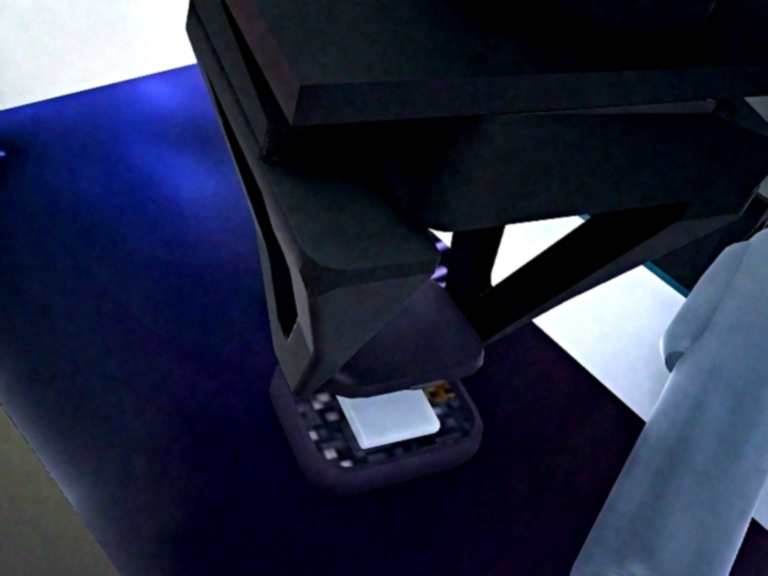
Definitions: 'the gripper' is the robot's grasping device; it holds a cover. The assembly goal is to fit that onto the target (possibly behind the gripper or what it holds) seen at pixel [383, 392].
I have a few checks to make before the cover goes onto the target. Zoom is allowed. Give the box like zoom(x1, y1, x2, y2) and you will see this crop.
zoom(160, 190, 470, 500)
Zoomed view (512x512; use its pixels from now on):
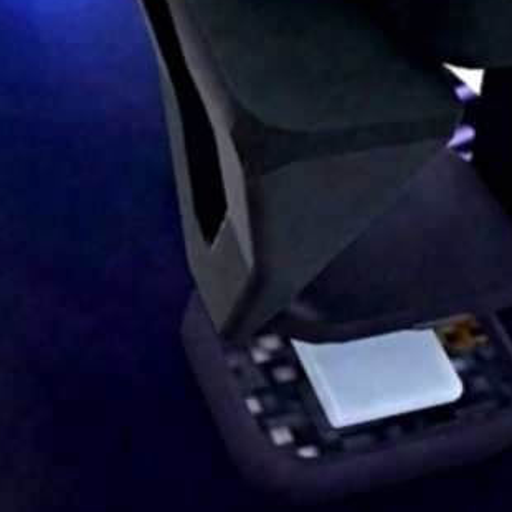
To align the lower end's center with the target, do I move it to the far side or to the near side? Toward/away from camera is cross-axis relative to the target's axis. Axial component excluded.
Near side
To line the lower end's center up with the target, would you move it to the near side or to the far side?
Near side
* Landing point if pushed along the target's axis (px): x=351, y=286
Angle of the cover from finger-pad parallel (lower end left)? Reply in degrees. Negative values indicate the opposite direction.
0
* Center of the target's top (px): x=368, y=333
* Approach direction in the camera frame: [-0.21, 0.71, 0.67]
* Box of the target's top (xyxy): [270, 258, 469, 417]
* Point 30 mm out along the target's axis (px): x=418, y=183
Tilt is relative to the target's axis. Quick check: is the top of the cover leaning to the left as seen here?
Yes.
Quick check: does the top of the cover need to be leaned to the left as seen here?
No.
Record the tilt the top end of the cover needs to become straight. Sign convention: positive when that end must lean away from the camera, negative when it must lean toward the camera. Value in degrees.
-5°
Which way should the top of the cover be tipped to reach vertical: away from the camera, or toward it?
toward
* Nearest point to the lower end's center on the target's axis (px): x=383, y=287
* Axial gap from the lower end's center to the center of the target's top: 9.8 mm
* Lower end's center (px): x=365, y=240
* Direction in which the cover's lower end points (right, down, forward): [-0.18, 0.77, 0.61]
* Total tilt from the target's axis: 5 degrees
